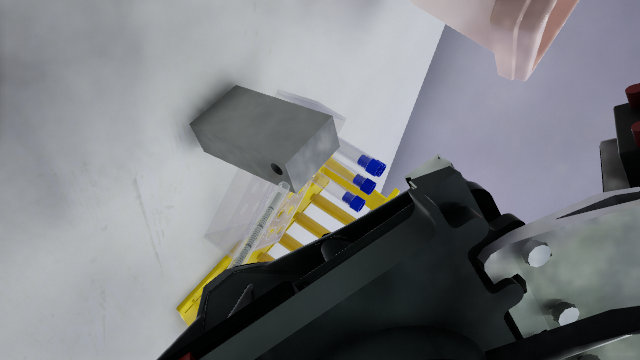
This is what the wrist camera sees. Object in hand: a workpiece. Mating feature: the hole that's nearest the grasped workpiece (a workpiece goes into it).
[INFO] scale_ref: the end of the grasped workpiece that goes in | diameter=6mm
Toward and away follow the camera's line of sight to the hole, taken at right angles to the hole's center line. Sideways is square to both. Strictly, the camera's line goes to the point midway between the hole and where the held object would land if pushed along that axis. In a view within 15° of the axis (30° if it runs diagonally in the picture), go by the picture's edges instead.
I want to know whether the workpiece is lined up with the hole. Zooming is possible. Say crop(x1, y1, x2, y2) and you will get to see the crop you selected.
crop(240, 130, 340, 230)
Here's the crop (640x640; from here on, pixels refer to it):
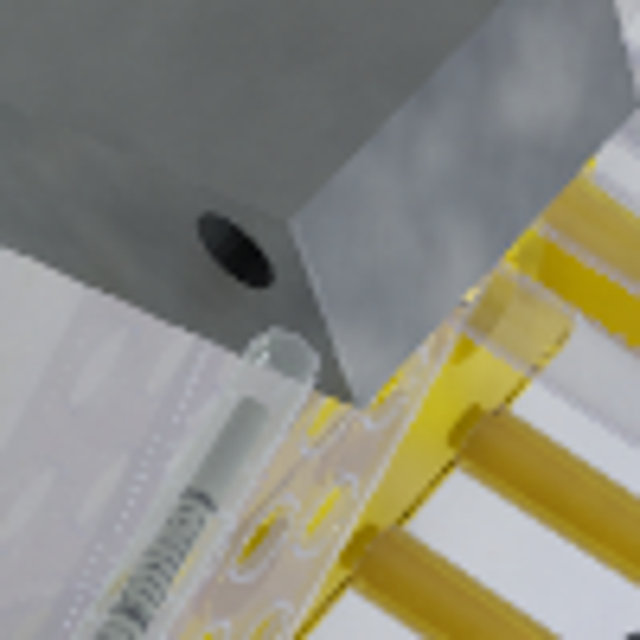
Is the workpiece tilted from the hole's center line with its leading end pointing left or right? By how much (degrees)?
Left, 9°
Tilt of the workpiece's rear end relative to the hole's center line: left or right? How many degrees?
Right, 9°
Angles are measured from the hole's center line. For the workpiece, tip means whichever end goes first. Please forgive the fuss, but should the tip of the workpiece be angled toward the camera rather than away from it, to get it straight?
Yes
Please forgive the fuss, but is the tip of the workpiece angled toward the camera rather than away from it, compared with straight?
No
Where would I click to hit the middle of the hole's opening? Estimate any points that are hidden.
[234, 251]
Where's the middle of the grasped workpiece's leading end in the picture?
[291, 347]
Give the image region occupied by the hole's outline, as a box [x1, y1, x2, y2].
[196, 213, 273, 289]
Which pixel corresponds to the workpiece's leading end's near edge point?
[306, 329]
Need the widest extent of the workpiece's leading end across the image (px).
69 px
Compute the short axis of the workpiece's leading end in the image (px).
46 px
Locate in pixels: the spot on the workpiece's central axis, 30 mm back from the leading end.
[139, 601]
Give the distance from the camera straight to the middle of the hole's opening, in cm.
24.3 cm
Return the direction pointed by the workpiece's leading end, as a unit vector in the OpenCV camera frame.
[0.33, -0.63, 0.71]
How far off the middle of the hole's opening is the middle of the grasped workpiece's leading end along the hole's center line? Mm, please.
3 mm
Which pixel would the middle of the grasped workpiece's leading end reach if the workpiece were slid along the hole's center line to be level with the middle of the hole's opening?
[312, 324]
